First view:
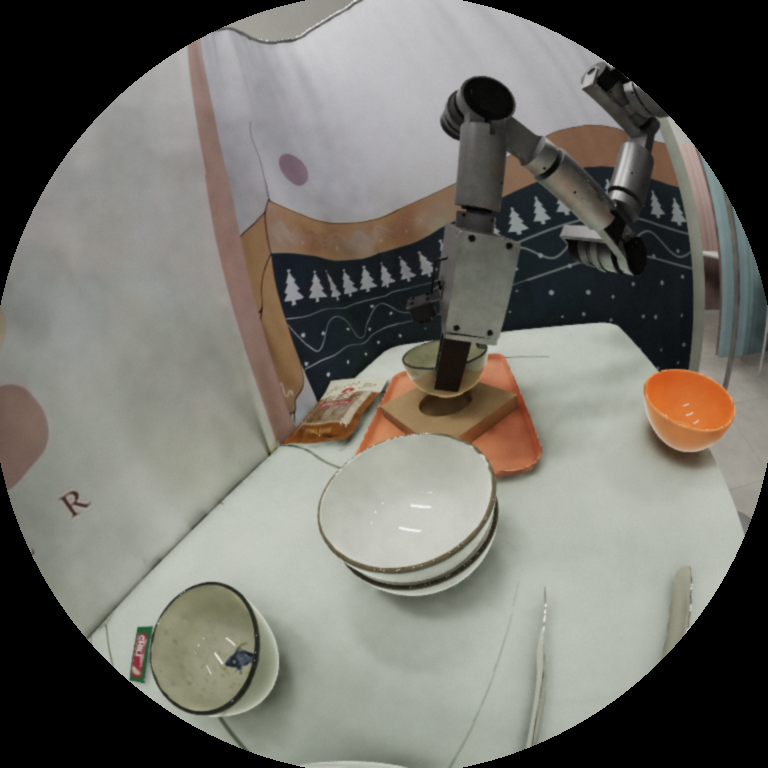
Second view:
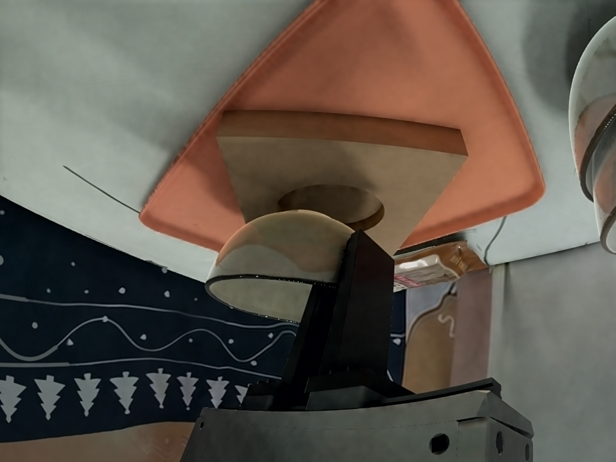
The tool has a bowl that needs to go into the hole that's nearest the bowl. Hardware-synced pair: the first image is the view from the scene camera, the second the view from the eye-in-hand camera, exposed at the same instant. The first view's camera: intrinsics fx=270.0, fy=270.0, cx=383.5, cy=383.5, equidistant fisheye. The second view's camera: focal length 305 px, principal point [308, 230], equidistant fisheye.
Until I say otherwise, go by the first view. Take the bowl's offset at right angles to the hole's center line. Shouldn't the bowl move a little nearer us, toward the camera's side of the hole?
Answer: Yes
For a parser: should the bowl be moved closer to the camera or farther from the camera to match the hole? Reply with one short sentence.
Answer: It should be moved closer to the camera.
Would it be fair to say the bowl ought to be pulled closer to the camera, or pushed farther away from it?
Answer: pulled
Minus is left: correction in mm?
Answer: -10 mm
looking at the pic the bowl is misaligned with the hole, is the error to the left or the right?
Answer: to the right
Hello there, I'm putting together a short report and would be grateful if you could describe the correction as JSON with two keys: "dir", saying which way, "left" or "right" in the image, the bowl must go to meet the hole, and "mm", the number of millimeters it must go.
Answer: {"dir": "left", "mm": 10}
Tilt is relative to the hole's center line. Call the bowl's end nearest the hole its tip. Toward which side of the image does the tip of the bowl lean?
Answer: Left
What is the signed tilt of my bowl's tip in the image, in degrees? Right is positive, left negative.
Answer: -4.5°
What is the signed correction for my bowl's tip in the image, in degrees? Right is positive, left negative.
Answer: 4.5°
